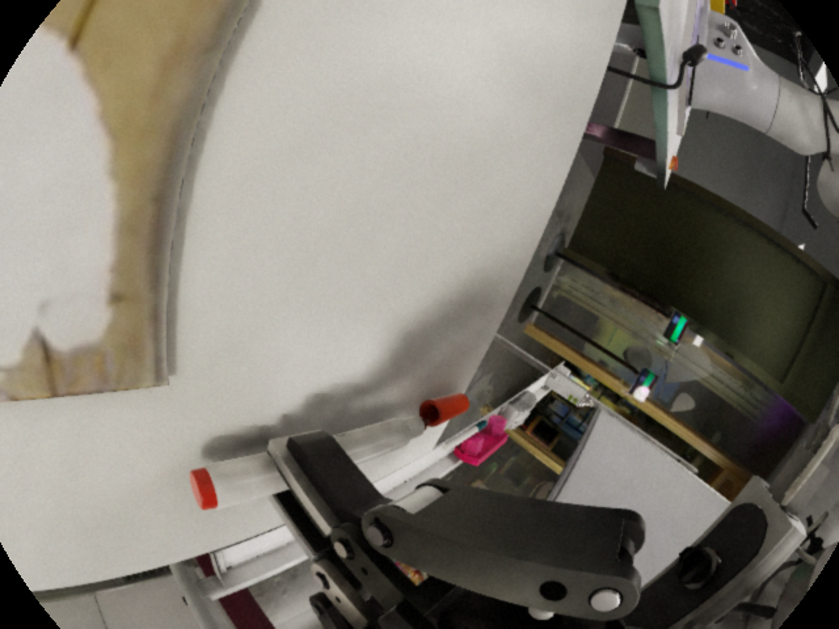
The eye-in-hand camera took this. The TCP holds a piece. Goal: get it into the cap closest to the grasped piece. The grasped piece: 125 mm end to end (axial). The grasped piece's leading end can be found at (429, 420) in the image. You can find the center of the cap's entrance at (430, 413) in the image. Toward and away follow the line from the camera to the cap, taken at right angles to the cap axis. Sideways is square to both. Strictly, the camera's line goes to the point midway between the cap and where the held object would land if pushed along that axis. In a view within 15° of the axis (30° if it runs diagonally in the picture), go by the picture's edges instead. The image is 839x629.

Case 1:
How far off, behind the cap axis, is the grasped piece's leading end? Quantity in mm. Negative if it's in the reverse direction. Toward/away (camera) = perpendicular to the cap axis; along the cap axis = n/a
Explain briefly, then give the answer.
Leading end at (429, 420), cap at (430, 413)
Gap along the axis ≈ 8.2 mm
Pushed straight in, it lands at (437, 417)
Its miss has a component of 6.0 px toward the viewer
Scale that way ≈ 1.4 px/mm
Offset = 6.0 / 1.4 = 4.3 mm
=> -4.3
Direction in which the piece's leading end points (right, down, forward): [0.59, 0.04, 0.80]
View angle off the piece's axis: 38°
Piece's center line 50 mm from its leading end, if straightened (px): (364, 443)
